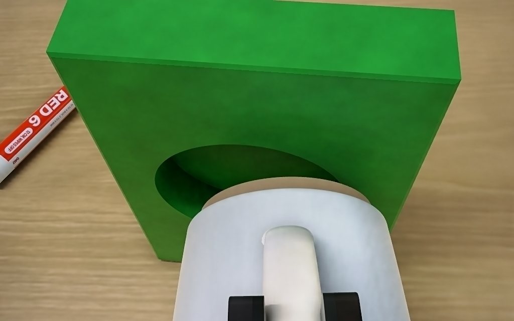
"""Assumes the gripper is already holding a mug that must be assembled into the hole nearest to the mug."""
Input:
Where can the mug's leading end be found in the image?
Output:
[285, 217]
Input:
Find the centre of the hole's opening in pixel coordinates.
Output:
[250, 196]
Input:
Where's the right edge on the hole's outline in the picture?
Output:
[345, 207]
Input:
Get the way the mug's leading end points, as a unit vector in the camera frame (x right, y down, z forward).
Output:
[-0.01, -0.86, 0.51]
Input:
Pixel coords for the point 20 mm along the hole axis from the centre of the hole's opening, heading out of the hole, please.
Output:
[244, 239]
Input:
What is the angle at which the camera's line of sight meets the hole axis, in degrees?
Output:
63.5°
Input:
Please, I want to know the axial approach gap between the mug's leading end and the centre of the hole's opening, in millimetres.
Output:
11.6 mm
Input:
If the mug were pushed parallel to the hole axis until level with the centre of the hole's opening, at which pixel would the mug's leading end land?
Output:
[288, 192]
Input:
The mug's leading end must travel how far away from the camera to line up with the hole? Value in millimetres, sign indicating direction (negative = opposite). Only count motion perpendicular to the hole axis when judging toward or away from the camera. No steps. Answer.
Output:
7.9
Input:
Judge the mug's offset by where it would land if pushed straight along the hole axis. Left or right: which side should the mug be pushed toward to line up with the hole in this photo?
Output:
left
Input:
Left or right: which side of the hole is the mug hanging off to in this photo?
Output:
right
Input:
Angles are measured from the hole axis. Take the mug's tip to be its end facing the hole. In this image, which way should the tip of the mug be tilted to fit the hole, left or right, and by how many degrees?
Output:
Right, 7.1 degrees
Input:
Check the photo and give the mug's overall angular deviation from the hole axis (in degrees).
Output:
7.1°
